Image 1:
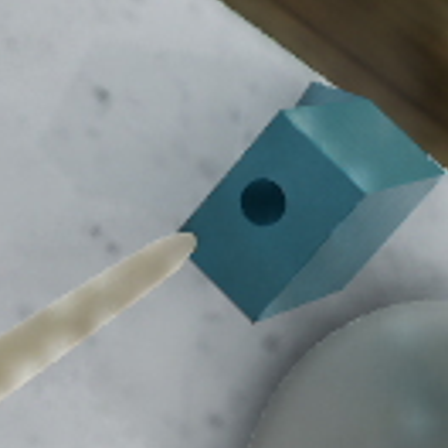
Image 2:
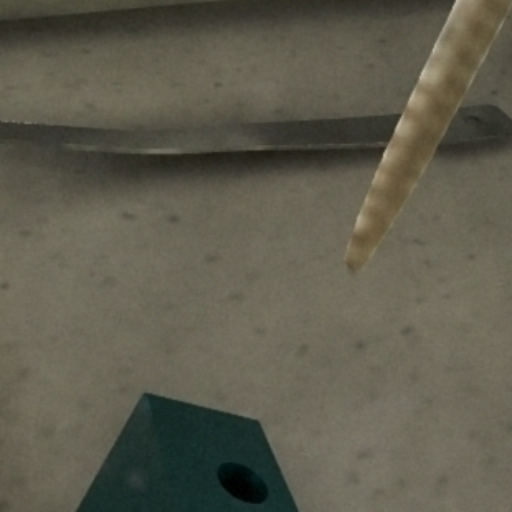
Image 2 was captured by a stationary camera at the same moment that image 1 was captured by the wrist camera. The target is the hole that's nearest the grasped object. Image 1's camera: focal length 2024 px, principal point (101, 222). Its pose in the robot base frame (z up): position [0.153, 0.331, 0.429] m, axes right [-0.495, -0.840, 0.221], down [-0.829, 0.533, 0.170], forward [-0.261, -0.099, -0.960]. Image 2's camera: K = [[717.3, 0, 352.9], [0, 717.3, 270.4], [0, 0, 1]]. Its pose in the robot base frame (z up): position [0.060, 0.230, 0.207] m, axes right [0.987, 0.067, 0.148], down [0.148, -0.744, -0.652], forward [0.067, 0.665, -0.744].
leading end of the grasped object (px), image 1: (188, 240)
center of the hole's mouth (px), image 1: (263, 202)
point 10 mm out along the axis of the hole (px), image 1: (241, 207)
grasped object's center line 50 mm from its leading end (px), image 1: (100, 299)
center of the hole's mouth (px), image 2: (242, 482)
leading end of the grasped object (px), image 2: (350, 268)
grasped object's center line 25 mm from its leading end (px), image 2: (442, 85)
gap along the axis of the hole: 33.9 mm
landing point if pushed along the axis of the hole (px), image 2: (224, 471)
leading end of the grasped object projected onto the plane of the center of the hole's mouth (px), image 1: (267, 220)

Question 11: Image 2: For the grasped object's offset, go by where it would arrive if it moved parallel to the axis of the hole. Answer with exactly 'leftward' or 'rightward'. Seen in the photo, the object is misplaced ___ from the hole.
leftward

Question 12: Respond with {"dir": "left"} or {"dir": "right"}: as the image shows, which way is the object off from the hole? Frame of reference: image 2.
{"dir": "left"}

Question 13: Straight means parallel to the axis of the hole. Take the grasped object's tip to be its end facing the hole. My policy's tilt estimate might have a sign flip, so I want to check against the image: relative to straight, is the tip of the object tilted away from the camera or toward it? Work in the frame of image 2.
The tip is tilted away from the camera.

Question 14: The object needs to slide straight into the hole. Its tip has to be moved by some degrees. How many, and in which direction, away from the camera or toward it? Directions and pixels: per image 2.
8.8 degrees, toward the camera.

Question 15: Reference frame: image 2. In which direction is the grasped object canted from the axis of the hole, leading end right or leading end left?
right

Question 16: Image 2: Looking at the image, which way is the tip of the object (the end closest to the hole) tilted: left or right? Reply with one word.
right
